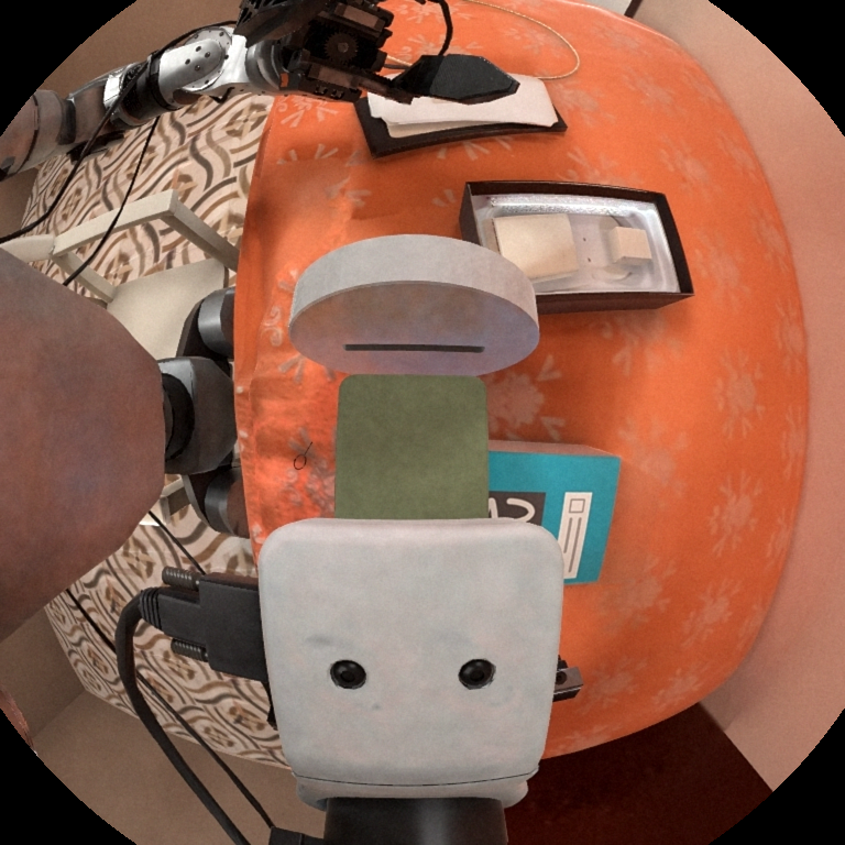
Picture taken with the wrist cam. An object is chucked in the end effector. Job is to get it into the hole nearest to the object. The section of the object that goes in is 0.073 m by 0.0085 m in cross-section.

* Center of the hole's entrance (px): [413, 347]
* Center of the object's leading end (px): [412, 375]
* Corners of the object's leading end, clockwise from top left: [345, 373], [480, 374], [477, 379], [348, 377]
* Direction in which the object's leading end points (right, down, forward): [0.01, -0.98, 0.17]
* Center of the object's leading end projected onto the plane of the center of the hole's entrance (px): [413, 345]
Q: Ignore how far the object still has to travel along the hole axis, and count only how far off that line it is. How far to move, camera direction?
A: 2.8 mm away from the camera.
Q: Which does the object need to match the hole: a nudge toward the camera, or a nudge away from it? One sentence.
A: It needs a nudge away from the camera.
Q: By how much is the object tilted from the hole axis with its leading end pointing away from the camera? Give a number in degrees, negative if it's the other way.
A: +1
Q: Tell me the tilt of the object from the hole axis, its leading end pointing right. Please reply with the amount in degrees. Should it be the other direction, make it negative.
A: 0
